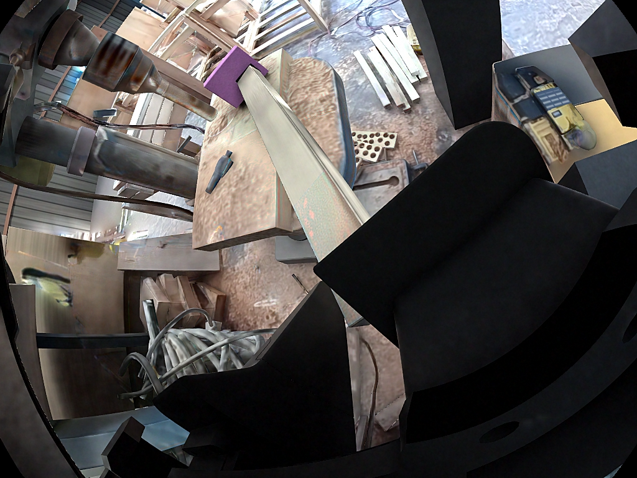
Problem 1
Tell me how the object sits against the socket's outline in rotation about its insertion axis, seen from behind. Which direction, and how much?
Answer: Counterclockwise, 7.2 degrees
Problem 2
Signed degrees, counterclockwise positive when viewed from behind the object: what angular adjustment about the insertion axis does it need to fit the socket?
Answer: -7.2
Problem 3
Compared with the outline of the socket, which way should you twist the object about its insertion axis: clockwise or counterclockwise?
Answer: Twist it clockwise.
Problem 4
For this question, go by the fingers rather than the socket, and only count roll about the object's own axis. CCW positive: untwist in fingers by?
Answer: -6.6°
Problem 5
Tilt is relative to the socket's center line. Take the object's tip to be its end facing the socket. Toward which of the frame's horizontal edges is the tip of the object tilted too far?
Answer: Toward the top edge
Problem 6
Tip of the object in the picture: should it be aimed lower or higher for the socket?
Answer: lower
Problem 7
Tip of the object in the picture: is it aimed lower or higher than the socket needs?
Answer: higher
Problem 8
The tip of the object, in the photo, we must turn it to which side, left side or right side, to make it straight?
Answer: left
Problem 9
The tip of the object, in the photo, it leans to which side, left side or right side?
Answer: right
